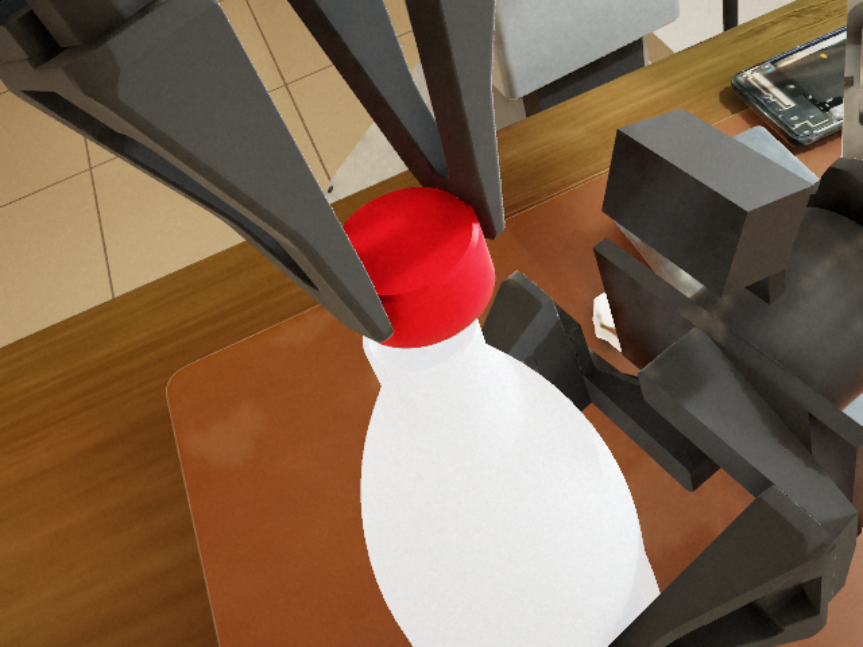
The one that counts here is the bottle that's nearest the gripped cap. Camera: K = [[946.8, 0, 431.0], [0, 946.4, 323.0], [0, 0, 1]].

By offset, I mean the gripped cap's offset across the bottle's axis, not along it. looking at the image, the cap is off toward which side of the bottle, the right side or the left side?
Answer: the right side
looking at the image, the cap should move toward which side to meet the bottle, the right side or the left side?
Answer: the left side
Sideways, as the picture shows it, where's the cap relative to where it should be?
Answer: Too far right
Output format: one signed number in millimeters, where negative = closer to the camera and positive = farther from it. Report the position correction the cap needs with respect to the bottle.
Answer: -4.1
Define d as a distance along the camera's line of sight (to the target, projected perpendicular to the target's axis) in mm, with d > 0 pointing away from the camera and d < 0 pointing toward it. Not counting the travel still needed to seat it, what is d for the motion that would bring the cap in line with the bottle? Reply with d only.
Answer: -4.1
